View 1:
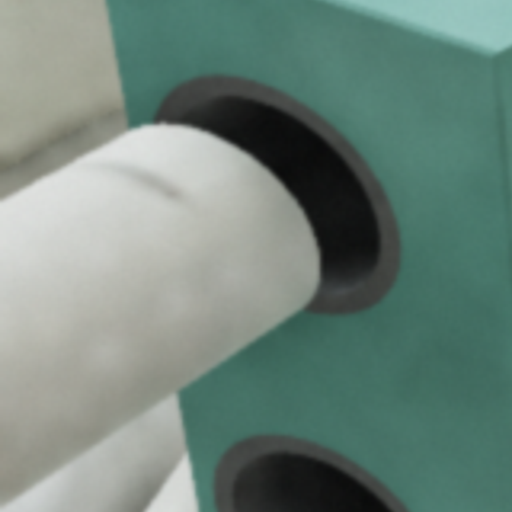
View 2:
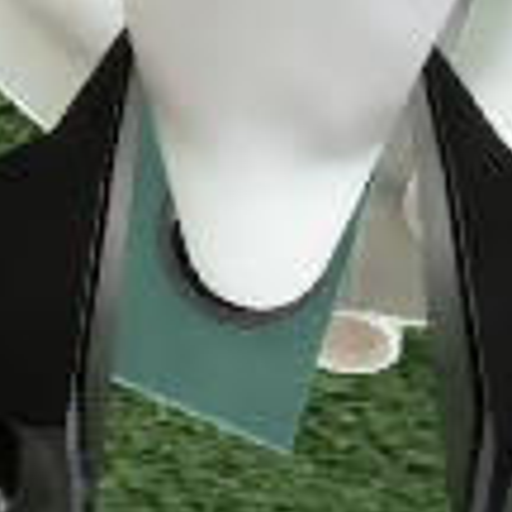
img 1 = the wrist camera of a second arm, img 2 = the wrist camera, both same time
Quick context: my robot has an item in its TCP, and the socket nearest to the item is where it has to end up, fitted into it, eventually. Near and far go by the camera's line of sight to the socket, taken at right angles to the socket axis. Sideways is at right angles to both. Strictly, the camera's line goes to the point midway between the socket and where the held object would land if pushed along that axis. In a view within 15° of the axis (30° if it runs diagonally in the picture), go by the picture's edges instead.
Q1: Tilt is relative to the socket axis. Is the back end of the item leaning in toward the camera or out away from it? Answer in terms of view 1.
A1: toward
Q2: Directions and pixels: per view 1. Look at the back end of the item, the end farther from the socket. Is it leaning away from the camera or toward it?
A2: Toward it
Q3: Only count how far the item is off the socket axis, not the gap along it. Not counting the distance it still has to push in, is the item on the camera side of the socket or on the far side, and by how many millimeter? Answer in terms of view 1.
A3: On the far side, 1.9 mm.
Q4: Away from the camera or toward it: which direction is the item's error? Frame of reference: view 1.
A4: Away from the camera.
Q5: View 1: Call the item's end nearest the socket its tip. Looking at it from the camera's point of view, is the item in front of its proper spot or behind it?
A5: behind
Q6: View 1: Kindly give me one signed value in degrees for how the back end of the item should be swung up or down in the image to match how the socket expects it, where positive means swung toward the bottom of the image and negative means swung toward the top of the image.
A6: -2°
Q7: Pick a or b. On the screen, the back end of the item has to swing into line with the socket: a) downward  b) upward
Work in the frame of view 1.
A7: b
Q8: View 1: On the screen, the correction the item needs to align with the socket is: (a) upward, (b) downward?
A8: (b) downward
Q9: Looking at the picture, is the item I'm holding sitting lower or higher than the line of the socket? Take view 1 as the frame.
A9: higher
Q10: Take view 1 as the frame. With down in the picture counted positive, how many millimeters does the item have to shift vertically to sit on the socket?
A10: 1.0 mm
